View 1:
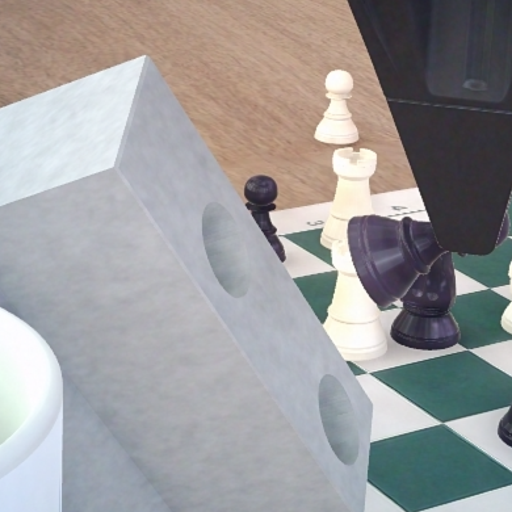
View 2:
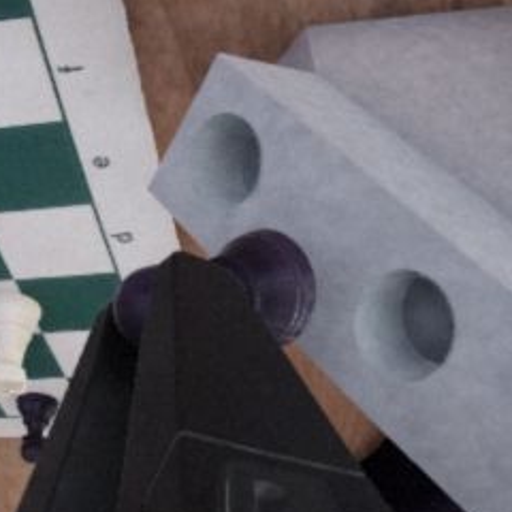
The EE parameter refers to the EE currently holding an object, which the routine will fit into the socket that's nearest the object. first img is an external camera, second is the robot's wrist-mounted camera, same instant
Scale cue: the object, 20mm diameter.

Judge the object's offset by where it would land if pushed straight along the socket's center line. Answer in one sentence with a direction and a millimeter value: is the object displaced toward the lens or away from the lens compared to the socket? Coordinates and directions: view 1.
It is displaced 8.0 mm away from the lens.
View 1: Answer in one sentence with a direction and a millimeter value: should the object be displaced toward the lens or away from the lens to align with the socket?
It should be displaced 8.0 mm toward the lens.
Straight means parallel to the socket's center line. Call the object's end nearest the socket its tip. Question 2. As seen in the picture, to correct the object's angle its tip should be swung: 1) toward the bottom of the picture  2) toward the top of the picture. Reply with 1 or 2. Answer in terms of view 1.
2
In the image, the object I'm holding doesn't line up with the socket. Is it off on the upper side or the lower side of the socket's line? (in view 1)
lower
